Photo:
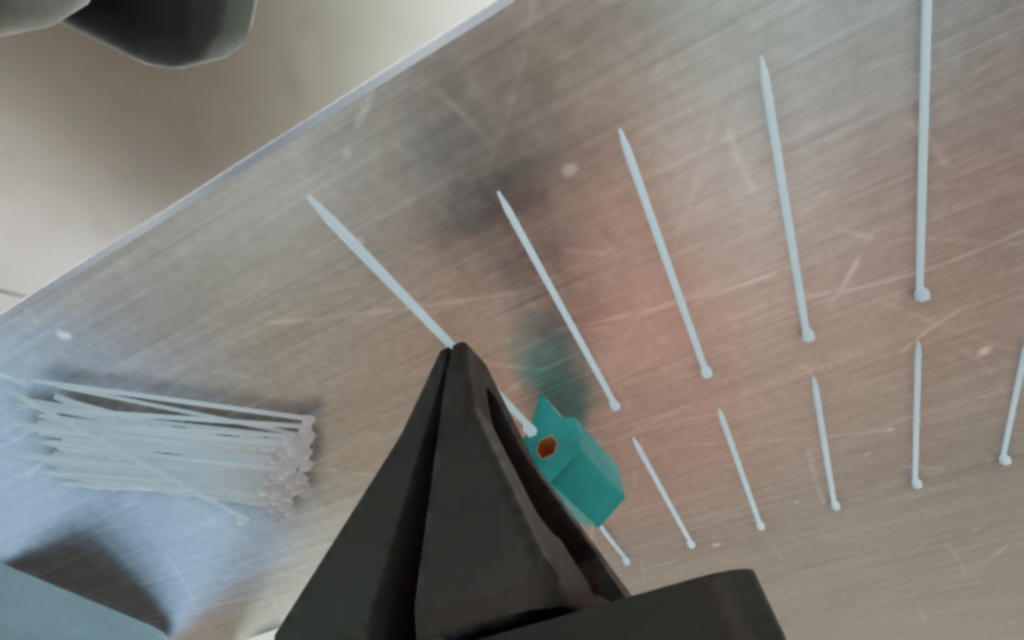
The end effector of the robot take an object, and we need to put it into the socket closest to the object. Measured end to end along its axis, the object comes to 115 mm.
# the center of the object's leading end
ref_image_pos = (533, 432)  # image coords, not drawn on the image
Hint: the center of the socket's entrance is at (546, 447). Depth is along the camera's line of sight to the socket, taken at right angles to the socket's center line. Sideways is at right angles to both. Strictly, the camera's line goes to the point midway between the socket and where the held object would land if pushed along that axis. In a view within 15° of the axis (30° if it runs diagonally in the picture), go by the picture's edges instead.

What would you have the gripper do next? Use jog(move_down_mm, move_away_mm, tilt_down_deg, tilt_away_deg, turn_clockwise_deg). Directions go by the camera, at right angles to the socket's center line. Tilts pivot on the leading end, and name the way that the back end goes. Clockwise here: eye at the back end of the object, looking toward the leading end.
jog(0.1, 3.4, 0, 16, 0)

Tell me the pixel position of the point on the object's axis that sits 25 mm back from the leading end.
(504, 403)

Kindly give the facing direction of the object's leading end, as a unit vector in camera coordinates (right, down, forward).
[0.41, 0.57, 0.71]

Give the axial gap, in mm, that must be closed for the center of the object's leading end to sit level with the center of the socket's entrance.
13.2 mm

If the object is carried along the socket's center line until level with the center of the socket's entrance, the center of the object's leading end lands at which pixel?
(551, 451)
